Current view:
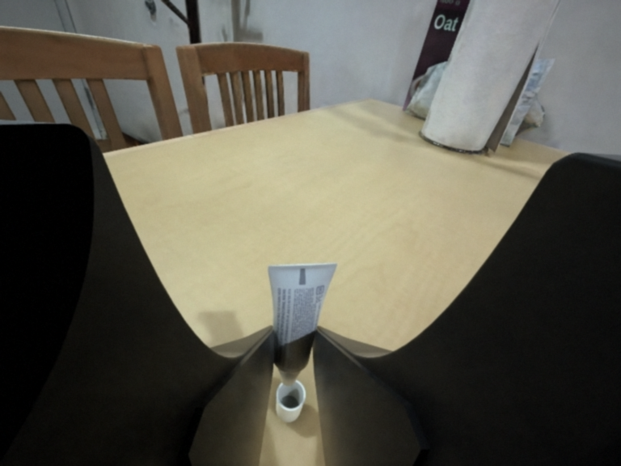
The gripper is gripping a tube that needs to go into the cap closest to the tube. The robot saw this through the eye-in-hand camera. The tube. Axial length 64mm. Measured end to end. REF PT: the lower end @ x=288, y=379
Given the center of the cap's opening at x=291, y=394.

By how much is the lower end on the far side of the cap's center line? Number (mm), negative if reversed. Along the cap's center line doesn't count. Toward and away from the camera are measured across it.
-2.4
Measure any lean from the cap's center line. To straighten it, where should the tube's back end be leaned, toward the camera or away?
It should be leaned toward the camera.
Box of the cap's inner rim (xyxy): [278, 381, 303, 408]
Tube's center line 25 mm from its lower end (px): x=293, y=341
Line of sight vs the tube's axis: 34°
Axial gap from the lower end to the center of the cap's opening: 20.6 mm
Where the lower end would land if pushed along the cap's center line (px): x=284, y=398
